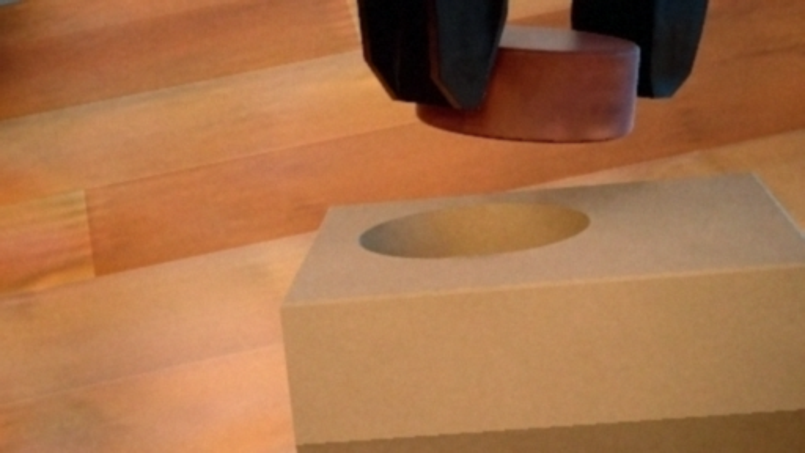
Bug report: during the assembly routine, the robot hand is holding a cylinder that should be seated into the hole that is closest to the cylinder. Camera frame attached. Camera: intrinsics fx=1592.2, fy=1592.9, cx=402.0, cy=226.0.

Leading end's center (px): [523, 124]
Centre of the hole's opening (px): [473, 229]
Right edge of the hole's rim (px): [590, 219]
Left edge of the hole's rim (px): [358, 239]
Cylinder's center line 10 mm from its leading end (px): [527, 71]
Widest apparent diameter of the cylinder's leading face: 217 px
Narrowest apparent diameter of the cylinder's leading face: 35 px
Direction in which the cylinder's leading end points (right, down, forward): [-0.06, 0.97, 0.23]
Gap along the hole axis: 16.8 mm
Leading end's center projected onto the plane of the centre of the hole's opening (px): [530, 211]
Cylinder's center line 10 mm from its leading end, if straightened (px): [518, 71]
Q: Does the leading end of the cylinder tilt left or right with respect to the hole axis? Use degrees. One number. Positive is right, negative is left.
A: -9
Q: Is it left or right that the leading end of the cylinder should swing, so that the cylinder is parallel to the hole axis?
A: Right
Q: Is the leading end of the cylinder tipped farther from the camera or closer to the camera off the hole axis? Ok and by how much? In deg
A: 0 degrees
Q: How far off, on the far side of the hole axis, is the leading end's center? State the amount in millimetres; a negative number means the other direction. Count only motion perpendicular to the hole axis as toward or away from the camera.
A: +11.1
